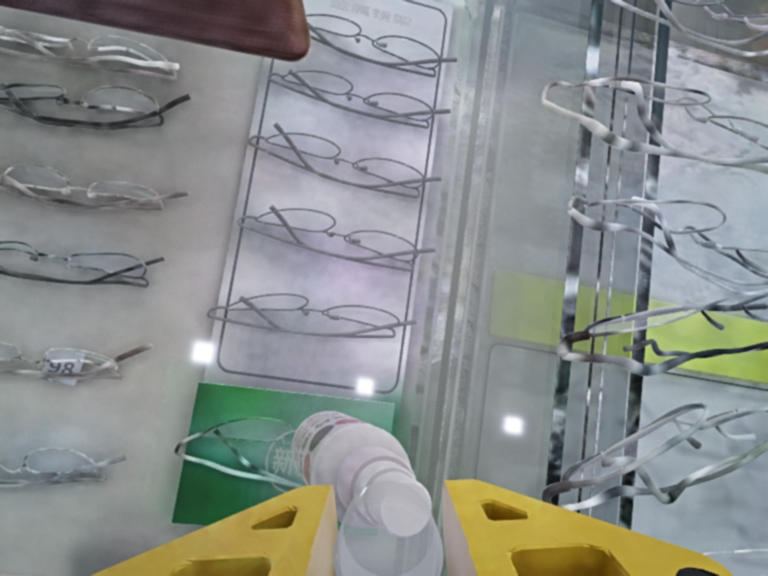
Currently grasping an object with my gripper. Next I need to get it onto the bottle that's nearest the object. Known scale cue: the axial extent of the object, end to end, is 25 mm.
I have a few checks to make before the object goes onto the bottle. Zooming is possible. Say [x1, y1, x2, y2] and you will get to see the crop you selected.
[250, 316, 510, 576]
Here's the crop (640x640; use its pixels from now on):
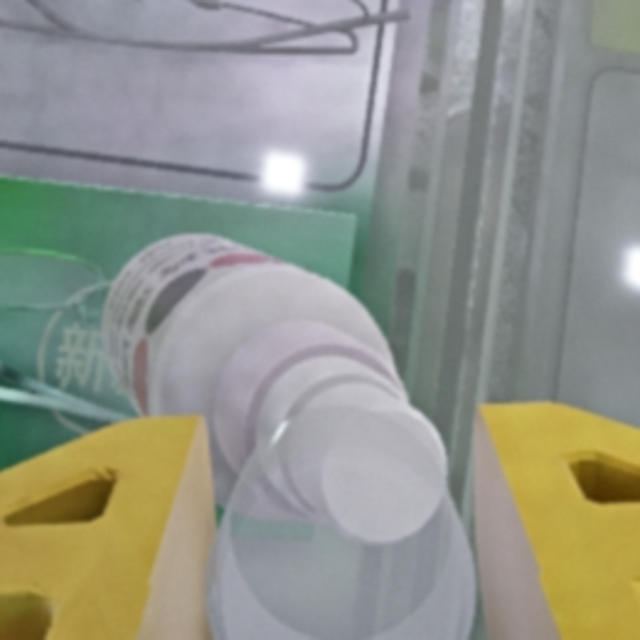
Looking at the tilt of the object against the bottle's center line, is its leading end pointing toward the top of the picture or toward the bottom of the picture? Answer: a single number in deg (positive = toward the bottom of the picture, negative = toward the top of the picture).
5
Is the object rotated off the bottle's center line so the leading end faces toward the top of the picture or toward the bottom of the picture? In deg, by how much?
down, 5 degrees
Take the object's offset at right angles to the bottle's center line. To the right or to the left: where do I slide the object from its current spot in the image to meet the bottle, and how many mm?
To the right, 9.7 mm
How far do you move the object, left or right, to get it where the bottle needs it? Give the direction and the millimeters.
9.7 mm right
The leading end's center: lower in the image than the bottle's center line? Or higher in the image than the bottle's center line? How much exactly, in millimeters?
higher, 2.0 mm
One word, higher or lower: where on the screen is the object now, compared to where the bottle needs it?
higher
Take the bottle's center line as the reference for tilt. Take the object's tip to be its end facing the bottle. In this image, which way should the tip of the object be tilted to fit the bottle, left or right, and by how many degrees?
Left, 14 degrees
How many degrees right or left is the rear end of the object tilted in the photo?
14° left.
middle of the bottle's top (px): [383, 475]
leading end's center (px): [340, 521]
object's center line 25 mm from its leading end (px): [340, 591]
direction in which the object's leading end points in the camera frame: [0.01, 0.22, 0.98]
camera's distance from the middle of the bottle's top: 14.5 cm
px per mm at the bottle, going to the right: 10.8
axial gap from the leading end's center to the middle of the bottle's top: 23.5 mm
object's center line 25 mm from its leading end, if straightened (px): [443, 626]
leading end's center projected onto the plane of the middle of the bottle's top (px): [278, 457]
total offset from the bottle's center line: 9.9 mm
